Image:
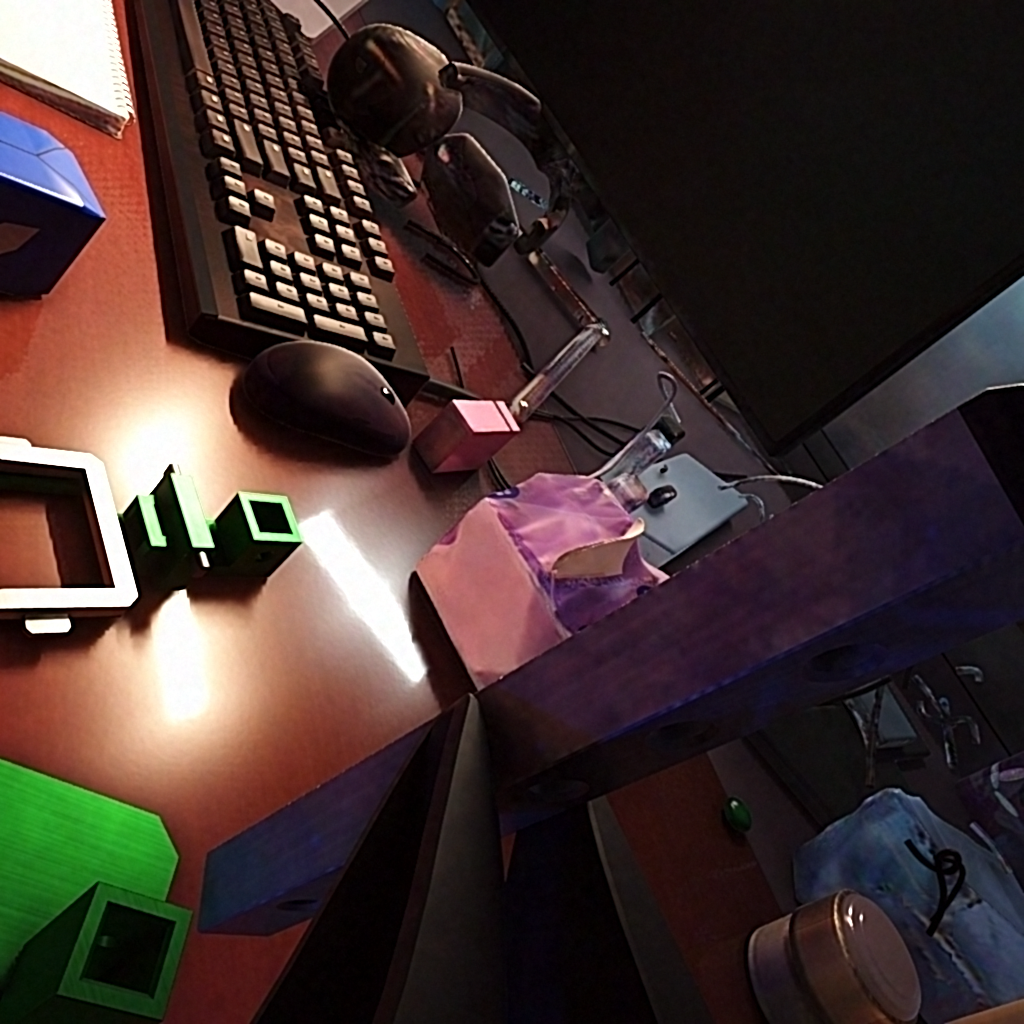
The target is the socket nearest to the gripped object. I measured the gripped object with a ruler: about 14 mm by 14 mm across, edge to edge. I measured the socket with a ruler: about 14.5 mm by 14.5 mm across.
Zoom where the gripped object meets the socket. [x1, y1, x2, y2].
[0, 554, 470, 1024]
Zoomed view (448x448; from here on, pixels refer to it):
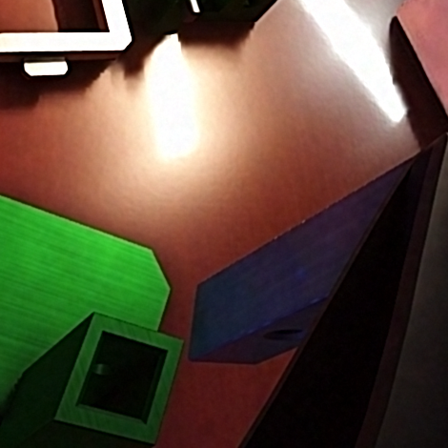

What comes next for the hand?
Tilt the gripped object's rear end 7° toward the top of the picture, pivoting on its leading end. Roll it 12° clockwise, as seen from its rear end. Move the gripped object 5 mm toward the top of the picture. Then push it straight in.

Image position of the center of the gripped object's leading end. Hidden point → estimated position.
(220, 327)

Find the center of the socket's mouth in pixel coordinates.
(123, 377)

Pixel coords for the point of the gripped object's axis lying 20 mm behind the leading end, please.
(270, 302)

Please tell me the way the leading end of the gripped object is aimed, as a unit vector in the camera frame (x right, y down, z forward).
[-0.65, 0.50, 0.57]

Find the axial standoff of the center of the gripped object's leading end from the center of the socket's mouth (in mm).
49

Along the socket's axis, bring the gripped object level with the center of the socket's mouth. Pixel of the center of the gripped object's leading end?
(114, 401)

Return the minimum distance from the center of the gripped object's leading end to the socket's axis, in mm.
5
